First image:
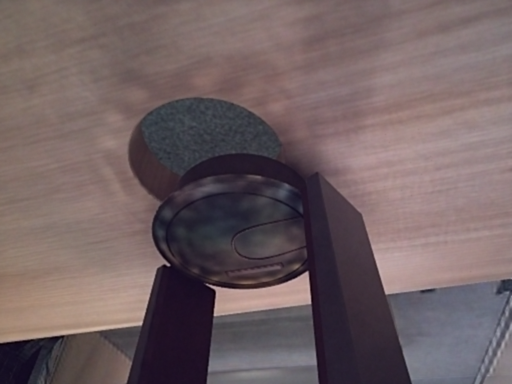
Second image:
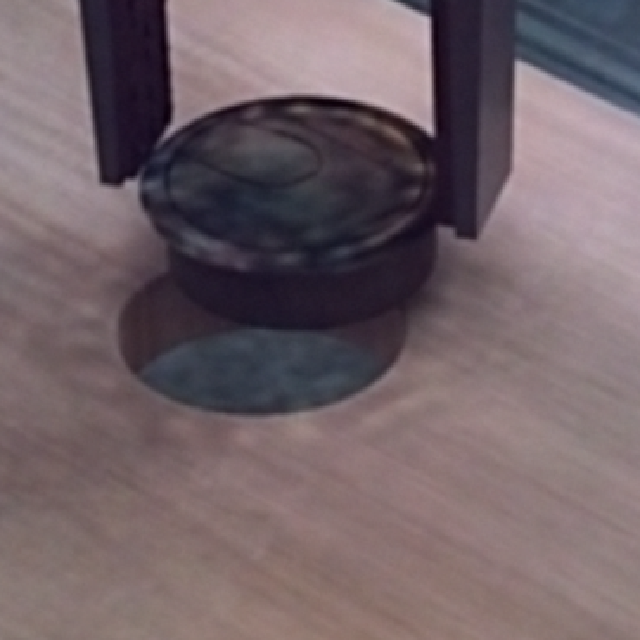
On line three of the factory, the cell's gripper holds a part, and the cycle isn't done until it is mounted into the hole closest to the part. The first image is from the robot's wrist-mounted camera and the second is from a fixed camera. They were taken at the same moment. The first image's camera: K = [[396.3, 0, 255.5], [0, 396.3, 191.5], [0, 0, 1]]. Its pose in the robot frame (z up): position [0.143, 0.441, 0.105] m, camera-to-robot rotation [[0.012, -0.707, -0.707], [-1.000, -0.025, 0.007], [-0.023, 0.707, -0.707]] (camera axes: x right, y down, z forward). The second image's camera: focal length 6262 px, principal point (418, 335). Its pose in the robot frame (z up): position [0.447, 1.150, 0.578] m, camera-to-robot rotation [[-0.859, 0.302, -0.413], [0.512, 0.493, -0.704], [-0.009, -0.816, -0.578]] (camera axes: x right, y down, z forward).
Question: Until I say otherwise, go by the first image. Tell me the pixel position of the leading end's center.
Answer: (243, 206)

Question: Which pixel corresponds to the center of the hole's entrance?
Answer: (207, 166)

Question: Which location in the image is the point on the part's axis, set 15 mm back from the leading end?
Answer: (241, 245)

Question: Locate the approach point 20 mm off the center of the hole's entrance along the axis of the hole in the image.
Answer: (199, 218)

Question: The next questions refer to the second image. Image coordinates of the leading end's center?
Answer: (302, 254)

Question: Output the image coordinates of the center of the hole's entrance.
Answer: (261, 329)

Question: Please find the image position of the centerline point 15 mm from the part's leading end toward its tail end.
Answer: (299, 174)

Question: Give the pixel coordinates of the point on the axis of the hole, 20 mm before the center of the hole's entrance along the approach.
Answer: (258, 222)

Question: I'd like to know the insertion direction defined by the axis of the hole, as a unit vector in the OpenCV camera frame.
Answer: [0.01, 0.82, 0.58]

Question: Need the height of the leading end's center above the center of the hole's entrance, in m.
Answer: 0.0033 m

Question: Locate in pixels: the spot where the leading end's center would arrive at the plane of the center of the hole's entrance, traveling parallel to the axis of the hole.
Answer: (302, 271)

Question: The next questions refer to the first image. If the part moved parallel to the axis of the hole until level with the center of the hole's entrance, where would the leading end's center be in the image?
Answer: (243, 199)

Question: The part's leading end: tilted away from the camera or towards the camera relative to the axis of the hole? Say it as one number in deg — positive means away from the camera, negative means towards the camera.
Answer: 0.5

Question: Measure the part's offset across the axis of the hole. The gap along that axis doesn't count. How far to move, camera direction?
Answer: 11.9 mm toward the camera.

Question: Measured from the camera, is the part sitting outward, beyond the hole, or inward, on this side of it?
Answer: Outward

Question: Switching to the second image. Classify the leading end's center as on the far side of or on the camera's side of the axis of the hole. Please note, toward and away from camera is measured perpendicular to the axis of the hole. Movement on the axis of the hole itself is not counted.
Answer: Far side

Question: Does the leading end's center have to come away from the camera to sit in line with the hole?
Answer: No
